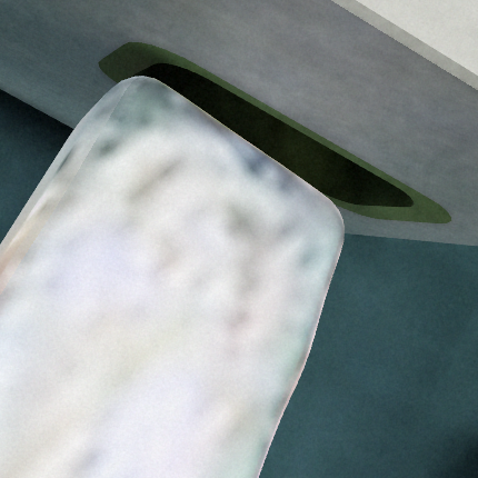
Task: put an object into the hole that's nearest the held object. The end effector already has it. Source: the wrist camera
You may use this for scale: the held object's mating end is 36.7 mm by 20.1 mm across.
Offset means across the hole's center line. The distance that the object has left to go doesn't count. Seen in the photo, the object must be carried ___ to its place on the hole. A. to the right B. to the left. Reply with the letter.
A
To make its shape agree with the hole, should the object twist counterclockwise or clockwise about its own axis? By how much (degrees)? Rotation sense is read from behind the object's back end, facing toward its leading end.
1° clockwise
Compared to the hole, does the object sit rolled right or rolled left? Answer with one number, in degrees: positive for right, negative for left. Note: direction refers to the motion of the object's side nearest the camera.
-1
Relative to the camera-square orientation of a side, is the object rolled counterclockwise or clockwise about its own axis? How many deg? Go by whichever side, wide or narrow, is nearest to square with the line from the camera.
17° clockwise
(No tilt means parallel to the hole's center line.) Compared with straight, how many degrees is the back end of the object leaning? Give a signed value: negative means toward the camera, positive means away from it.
-20°
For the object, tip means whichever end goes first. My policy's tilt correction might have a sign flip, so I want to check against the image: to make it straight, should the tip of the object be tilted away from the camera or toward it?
The tip should be tilted toward the camera.
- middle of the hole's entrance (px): (266, 140)
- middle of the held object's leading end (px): (220, 156)
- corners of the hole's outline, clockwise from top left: (120, 80), (170, 56), (433, 208), (341, 205)
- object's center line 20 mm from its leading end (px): (156, 283)
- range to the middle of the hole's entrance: 11.1 cm
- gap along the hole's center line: 5 mm
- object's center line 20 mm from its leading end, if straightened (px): (152, 295)
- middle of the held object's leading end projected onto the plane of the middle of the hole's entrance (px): (235, 125)
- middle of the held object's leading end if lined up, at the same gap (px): (251, 171)
